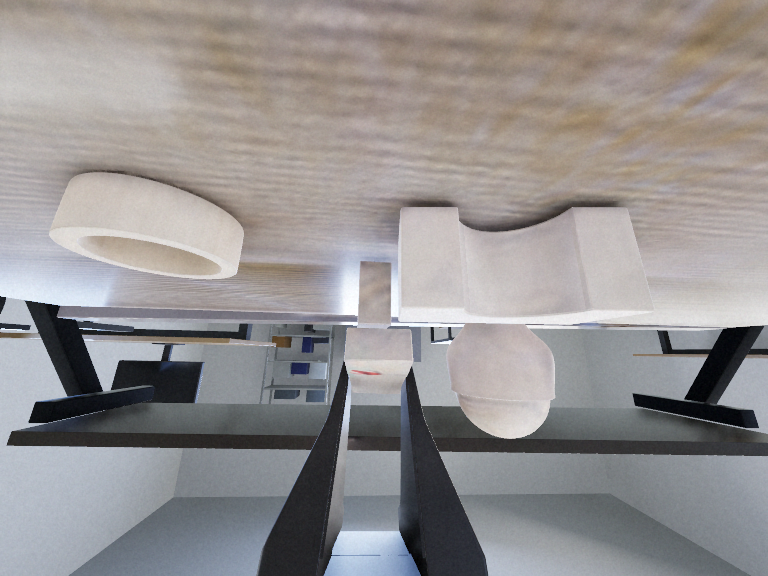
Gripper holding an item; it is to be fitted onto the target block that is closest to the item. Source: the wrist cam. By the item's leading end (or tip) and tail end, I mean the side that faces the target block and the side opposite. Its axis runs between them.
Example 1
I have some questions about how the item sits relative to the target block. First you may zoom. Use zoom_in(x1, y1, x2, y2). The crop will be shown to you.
zoom_in(330, 310, 430, 410)
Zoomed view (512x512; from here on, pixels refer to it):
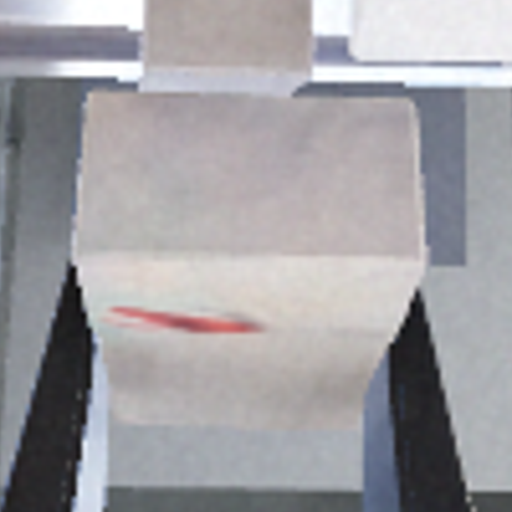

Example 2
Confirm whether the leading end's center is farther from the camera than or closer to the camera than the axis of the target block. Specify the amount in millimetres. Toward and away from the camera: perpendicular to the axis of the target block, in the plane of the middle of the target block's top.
Unclear from this view: probably between 21.0 mm closer and 5.0 mm farther. A closer look or another angle would help.

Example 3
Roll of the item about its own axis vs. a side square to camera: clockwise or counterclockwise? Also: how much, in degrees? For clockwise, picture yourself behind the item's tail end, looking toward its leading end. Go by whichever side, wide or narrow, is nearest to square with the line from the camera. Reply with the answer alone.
0°

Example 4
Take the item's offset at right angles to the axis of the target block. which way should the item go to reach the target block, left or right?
left

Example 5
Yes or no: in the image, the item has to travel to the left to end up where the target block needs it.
Yes

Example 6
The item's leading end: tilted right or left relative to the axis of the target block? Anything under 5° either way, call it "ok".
ok

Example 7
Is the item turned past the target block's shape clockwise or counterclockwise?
counterclockwise

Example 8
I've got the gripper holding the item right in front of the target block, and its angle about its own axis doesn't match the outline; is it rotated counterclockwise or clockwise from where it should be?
It's rotated 4° counterclockwise from where it should be.

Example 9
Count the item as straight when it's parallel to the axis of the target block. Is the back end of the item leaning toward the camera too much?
Yes

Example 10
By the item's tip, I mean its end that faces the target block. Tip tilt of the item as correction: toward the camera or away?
As correction, the tip should be tilted 20° toward the camera.

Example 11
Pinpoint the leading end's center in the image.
[241, 214]

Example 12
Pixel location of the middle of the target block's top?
[209, 104]

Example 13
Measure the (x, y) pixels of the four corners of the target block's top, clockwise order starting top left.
[135, 71], [318, 77], [257, 125], [138, 121]

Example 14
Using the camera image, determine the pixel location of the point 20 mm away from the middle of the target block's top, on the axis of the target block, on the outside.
[202, 298]

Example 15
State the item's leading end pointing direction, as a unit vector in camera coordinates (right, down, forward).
[0.02, -0.82, 0.57]

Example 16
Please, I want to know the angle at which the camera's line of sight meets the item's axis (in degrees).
70°

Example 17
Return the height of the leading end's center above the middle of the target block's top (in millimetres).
11.4 mm

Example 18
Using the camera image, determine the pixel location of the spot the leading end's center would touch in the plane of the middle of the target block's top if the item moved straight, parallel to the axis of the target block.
[244, 105]

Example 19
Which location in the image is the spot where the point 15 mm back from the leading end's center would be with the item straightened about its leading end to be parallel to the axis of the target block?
[237, 365]

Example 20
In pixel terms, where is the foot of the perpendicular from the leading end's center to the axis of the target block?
[205, 213]
